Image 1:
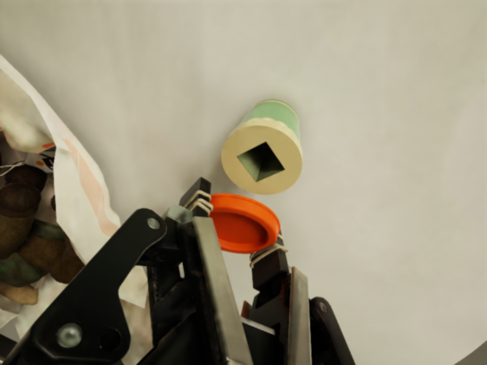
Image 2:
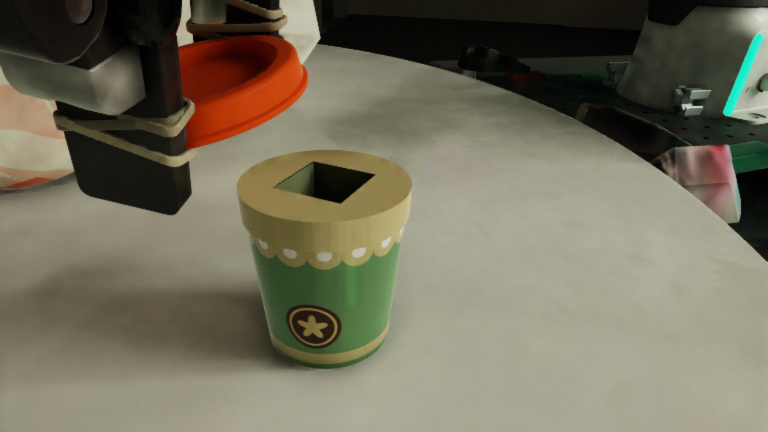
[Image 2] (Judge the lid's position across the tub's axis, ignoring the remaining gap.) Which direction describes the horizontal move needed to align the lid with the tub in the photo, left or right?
Right
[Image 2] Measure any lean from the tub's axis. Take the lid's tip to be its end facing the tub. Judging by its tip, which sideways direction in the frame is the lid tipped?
Right
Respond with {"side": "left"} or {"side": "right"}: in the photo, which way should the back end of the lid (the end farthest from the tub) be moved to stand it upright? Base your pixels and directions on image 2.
{"side": "right"}
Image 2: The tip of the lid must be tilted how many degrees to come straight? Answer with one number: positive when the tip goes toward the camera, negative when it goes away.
+5.8°
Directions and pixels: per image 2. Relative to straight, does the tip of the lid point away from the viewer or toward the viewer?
away
